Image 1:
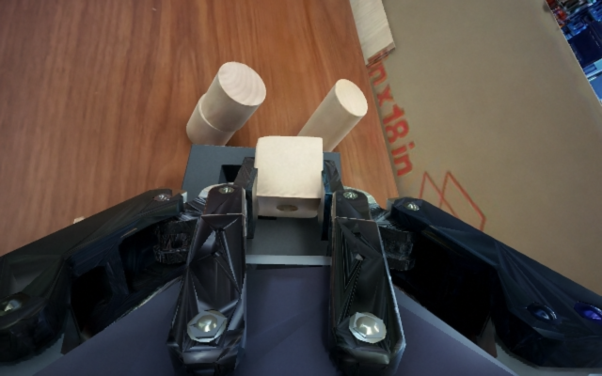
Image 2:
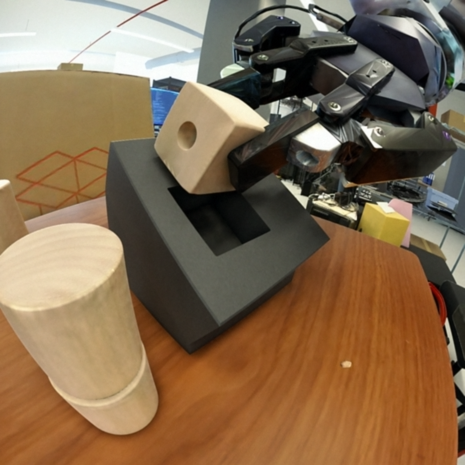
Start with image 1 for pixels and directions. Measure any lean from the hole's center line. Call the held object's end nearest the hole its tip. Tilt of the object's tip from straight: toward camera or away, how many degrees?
Away, 7.1°
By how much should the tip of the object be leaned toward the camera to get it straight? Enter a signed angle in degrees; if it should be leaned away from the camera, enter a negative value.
7.1°
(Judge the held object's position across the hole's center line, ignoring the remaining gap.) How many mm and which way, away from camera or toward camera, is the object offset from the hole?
3 mm toward the camera.
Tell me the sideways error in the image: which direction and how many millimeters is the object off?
Right, 20 mm
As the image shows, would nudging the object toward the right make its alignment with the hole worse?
Yes
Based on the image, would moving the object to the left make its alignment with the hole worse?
No
